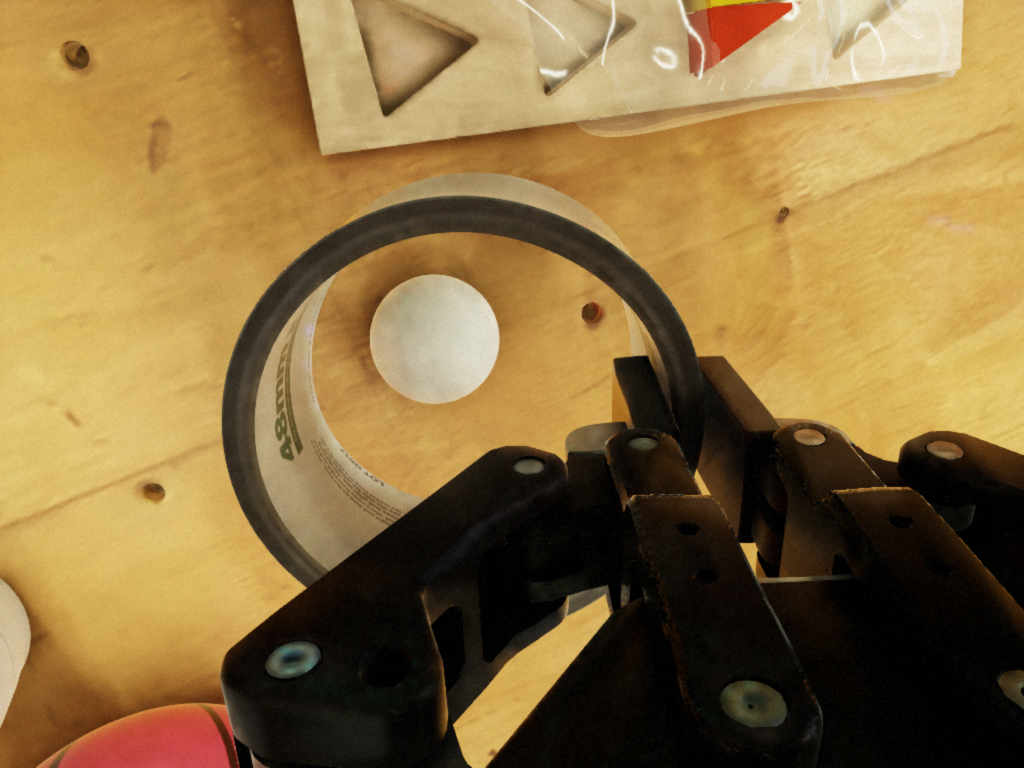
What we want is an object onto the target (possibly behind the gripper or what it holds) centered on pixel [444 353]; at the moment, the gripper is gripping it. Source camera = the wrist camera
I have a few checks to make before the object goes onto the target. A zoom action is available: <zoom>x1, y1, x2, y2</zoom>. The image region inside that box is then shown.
<zoom>190, 60, 780, 650</zoom>
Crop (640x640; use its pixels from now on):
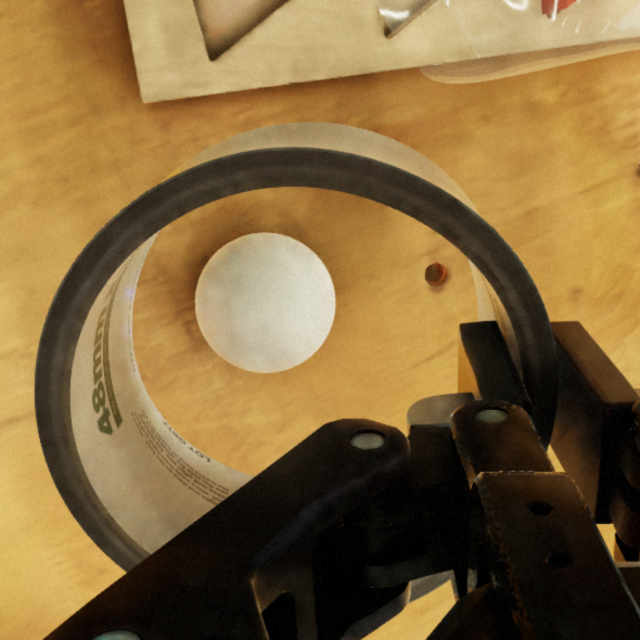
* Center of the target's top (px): [275, 318]
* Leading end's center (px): [302, 324]
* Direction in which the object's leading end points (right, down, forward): [-0.01, -0.32, 0.95]
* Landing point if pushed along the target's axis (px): [278, 293]
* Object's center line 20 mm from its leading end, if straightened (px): [319, 347]
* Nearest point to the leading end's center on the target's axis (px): [298, 353]

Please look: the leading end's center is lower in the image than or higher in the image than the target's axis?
Higher

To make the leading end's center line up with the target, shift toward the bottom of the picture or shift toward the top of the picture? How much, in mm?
Down, 7 mm

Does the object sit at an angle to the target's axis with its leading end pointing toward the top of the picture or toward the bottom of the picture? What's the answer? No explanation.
Up

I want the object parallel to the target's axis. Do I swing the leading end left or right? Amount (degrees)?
Left, 13 degrees

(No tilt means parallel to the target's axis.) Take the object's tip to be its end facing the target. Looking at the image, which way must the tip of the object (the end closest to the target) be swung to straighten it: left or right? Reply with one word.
left
